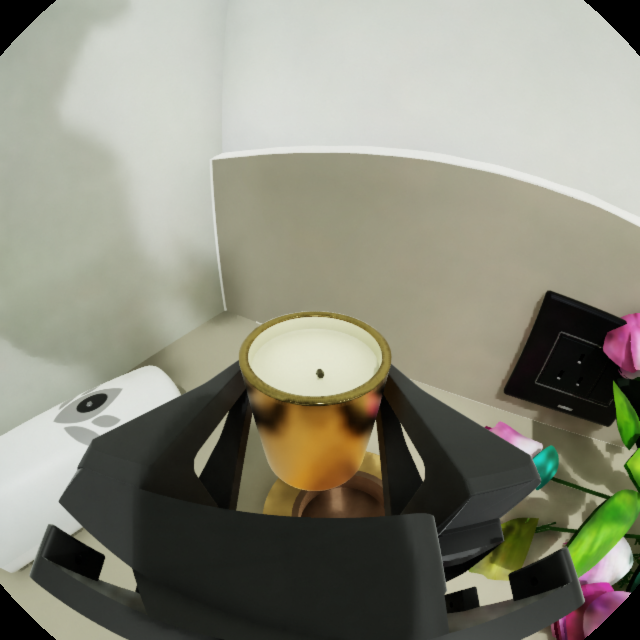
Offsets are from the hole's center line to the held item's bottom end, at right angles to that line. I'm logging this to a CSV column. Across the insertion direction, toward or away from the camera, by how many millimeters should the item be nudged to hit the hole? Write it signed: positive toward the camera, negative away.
22.0
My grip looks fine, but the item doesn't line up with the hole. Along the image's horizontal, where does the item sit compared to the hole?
To the left of it.
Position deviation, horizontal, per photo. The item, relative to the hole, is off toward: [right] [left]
Left
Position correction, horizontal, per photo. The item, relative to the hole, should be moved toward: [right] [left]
Right
